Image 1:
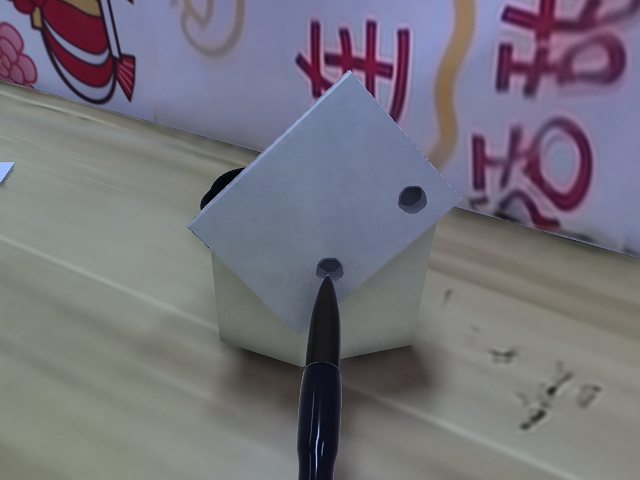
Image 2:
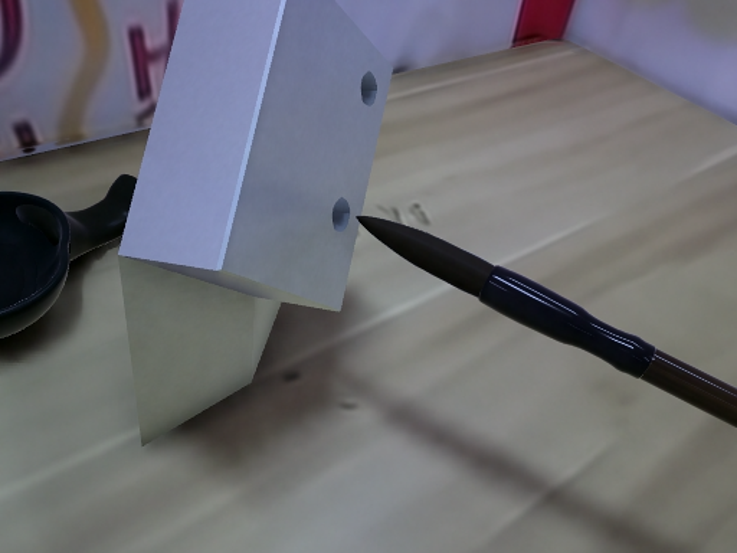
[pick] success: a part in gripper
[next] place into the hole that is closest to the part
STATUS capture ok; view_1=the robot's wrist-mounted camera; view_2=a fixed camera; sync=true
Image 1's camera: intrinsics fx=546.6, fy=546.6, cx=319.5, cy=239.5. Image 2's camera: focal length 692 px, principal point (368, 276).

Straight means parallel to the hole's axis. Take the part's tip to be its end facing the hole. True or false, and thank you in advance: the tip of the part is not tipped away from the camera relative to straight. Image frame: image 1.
True
